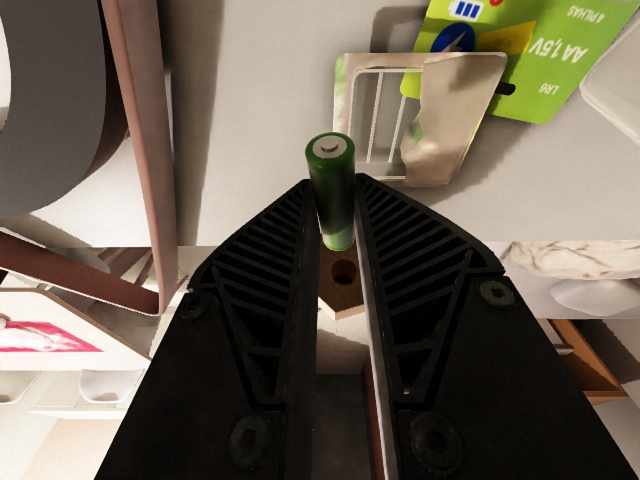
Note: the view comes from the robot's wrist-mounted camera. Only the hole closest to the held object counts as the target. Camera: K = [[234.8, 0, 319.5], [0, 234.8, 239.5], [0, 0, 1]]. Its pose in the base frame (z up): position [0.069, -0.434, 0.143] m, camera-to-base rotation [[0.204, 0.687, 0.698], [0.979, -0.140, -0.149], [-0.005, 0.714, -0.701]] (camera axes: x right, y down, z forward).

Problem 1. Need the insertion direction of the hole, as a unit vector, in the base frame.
[0.94, -0.14, -0.32]

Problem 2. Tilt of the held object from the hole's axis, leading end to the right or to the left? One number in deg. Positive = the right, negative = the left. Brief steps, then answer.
Leading end at [338, 238]
50 mm back along its center line: [329, 143]
If it were straight, that would be at [342, 154]
The difference has a component of 14.2 px to the left
At about 3.77 px/mm, that's 14.2 / 3.77 = 3.8 mm
Its rear end leans asin(3.8 / 50) = 4° that way, so its leading end points to the right
Answer: 4

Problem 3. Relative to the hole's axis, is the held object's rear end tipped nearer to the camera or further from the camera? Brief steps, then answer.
If it were straight, the held object would be seen about 26° from end-on
It's seen about 31° from end-on
Its rear end leans 31 - 26 = 5° further from the camera, so its leading end points nearer to the camera
Answer: Further

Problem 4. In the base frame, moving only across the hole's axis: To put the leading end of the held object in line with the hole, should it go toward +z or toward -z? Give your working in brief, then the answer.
Move to the right ≈ 3.9 mm, along [0.19, 0.98, 0.12]
Move further from the camera ≈ -4.4 mm, along [-0.30, 0.17, -0.94]
z: 3.9 × 0.12 + -4.4 × -0.94 = 4.6 mm
Answer: +z

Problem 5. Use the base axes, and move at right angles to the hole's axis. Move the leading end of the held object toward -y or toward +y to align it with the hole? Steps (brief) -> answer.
Move to the right ≈ 3.9 mm, along [0.19, 0.98, 0.12]
Move further from the camera ≈ -4.4 mm, along [-0.30, 0.17, -0.94]
y: 3.9 × 0.98 + -4.4 × 0.17 = 3.1 mm
Answer: +y

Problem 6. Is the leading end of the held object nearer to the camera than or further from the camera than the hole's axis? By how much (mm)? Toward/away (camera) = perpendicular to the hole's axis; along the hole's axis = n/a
4.4 mm further
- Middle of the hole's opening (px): [343, 271]
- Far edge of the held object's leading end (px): [340, 225]
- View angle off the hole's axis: 18°
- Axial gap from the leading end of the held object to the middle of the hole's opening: 33.7 mm
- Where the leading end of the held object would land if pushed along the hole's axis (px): [337, 263]
